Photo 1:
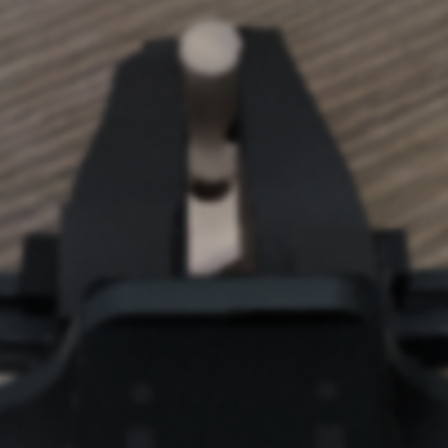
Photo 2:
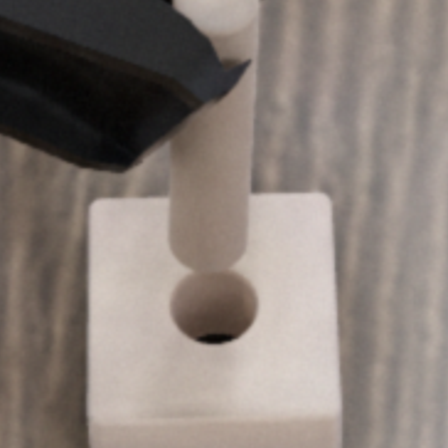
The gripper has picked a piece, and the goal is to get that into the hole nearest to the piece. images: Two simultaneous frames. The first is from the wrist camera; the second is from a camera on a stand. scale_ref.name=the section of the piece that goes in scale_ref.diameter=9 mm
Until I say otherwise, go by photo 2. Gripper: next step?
Tilt the piece's top 3 degrees left, pivoting on its lower end. Then guide it straight in.
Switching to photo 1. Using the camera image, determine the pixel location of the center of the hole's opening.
(209, 178)
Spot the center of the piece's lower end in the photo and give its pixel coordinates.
(211, 159)
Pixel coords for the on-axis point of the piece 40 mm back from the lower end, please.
(209, 70)
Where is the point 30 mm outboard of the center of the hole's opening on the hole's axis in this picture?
(208, 133)
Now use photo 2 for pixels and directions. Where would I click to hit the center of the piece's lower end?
(207, 239)
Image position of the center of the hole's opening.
(214, 303)
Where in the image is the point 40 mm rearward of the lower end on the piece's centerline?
(220, 46)
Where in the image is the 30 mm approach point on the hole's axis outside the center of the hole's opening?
(208, 163)
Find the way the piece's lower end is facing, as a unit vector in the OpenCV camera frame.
[-0.08, 0.47, 0.88]
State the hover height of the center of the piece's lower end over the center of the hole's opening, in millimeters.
15 mm
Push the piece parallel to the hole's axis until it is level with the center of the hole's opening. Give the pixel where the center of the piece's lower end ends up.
(210, 305)
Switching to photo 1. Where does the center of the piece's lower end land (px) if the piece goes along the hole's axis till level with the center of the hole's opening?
(212, 179)
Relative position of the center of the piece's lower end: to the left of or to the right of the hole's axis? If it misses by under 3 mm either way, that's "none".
none
